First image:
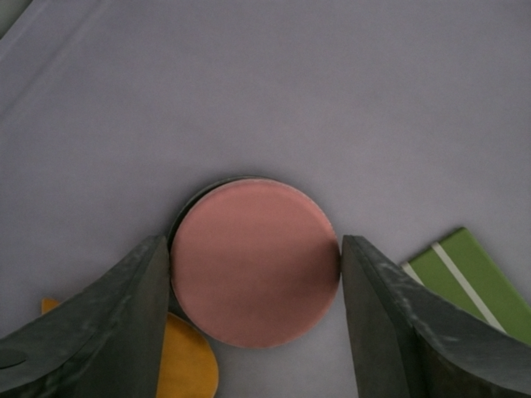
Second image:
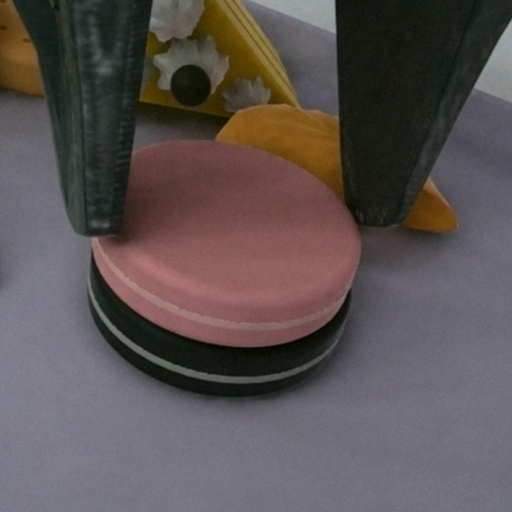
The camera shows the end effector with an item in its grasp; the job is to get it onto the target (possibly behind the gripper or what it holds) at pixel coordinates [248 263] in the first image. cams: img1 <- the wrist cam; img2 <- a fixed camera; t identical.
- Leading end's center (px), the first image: [256, 257]
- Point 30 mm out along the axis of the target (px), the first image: [247, 301]
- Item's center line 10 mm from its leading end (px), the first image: [255, 268]
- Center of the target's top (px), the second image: [227, 257]
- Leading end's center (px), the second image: [222, 259]
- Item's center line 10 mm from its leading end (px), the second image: [234, 212]
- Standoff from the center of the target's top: 1.9 mm
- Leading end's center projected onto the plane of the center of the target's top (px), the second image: [220, 267]
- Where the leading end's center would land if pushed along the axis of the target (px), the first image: [256, 255]

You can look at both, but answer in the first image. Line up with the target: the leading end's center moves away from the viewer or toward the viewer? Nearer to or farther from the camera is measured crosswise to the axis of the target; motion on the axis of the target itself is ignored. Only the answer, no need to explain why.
Away

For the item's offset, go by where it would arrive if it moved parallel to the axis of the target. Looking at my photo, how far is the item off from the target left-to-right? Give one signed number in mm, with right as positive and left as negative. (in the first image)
+2.0 mm

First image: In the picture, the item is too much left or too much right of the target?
Too much right
